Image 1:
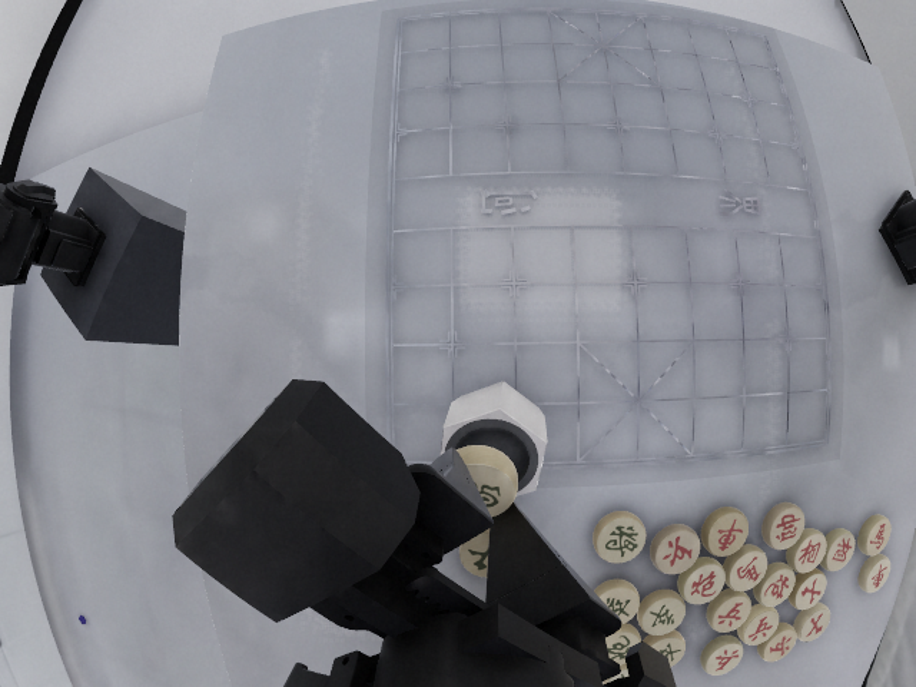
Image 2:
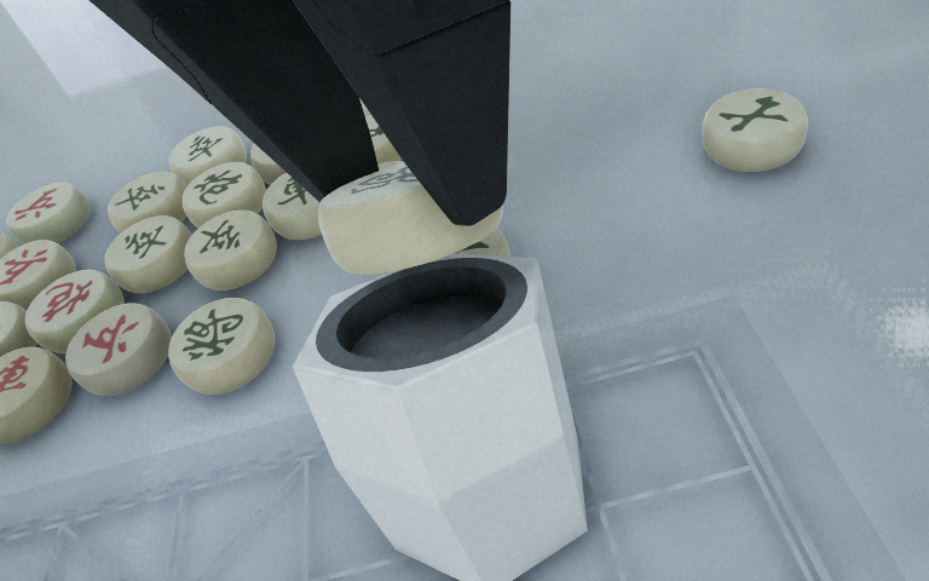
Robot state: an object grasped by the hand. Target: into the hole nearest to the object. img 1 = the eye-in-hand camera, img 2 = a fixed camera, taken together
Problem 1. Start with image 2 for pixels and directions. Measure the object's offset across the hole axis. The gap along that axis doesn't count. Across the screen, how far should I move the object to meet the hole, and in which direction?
4 mm to the left
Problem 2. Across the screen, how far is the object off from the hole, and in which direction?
4 mm to the right
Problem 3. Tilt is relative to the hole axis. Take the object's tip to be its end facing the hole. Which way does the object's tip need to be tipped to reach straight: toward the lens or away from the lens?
Away from the lens, by 6.0°.
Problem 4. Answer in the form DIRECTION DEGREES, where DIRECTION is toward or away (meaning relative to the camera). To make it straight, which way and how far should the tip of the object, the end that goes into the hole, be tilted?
away 6.0
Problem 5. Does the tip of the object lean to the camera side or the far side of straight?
It leans to the camera side, by 6.0°.
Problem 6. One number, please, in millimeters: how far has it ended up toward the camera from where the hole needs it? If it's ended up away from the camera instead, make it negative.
+3 mm
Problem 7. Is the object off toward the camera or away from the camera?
toward the camera
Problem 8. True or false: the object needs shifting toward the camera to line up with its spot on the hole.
False
